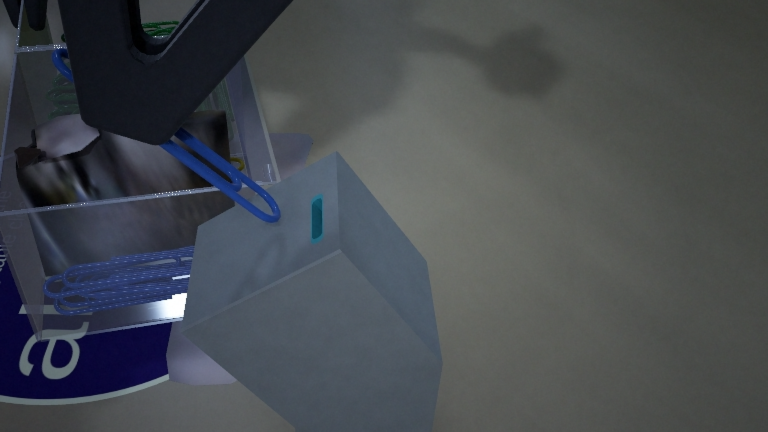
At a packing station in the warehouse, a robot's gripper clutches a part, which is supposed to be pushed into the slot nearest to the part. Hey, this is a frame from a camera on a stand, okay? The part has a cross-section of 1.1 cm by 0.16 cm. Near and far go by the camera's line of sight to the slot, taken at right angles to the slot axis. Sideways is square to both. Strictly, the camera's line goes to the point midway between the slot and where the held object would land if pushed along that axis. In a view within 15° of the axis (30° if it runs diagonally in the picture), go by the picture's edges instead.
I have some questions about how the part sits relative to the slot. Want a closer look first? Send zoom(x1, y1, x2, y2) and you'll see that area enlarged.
zoom(130, 70, 340, 280)
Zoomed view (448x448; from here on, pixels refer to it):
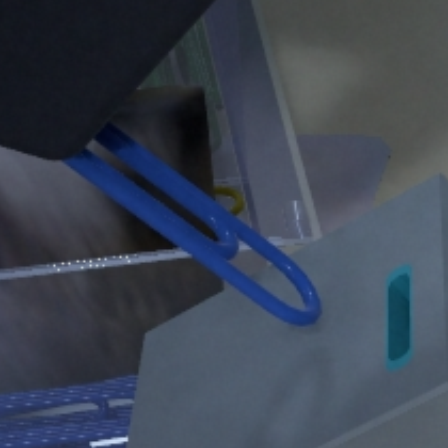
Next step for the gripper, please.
Swing the part's back end 10.2° right and 11.9° to the near side, pivoting on its leading end. Roll it 8.5° clockwise, as seen from its back end. Shift the part 5.2 mm right and 4.6 mm to the near side. Then push it straight in.
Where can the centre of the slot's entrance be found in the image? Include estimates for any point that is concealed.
(399, 316)
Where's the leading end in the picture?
(319, 313)
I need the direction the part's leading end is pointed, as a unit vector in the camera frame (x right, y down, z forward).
[0.72, 0.57, 0.40]
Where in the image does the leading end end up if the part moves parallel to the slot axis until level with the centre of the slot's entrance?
(339, 334)
